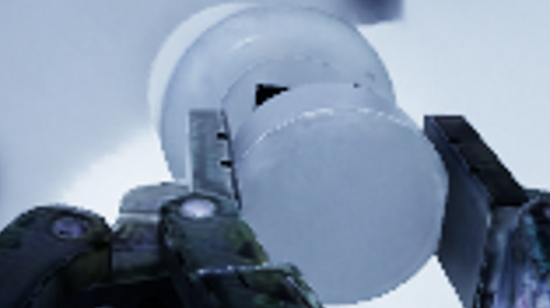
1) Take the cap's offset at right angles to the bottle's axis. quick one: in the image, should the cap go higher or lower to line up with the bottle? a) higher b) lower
a
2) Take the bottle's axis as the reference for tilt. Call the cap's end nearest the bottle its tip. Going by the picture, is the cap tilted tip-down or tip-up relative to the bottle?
tip-up
